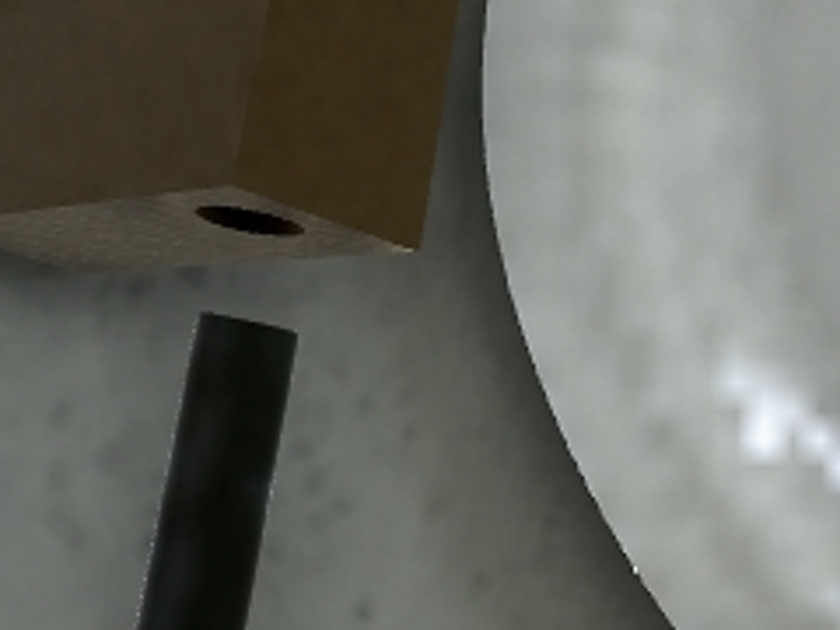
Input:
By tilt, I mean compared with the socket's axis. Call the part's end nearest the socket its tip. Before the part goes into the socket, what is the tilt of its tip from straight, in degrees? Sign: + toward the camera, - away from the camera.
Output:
+8°
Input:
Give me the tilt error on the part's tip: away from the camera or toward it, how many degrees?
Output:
Toward the camera, 8°
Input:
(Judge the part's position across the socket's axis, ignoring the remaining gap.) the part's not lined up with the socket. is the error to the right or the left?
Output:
to the right
